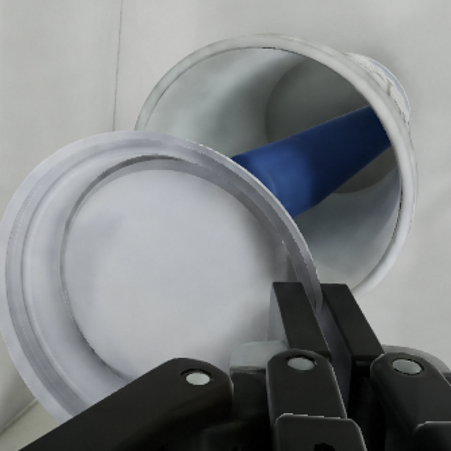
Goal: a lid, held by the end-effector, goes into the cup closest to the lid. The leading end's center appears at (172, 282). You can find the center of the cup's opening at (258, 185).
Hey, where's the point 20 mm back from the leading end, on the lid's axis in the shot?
(143, 309)
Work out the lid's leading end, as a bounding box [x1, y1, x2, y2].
[58, 152, 304, 405]
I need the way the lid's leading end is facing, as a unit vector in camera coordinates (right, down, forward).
[0.38, -0.19, 0.91]
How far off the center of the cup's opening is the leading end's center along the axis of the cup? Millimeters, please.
32.9 mm
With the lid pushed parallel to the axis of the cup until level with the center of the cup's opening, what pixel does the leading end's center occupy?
(215, 245)
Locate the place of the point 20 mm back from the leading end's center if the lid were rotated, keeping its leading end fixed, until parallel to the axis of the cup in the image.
(139, 312)
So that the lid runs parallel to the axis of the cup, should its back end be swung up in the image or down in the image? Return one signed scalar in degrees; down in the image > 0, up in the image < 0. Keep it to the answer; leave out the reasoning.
2
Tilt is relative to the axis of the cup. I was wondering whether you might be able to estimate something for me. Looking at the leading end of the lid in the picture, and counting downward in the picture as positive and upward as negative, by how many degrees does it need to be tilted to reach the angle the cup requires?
-2°
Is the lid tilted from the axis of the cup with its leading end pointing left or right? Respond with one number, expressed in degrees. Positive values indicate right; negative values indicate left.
-3
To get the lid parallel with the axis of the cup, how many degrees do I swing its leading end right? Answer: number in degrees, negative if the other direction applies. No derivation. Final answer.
3
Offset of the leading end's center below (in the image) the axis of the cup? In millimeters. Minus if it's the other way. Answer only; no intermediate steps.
21.6
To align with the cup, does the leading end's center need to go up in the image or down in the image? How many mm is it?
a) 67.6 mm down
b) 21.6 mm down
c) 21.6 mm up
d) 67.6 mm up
c
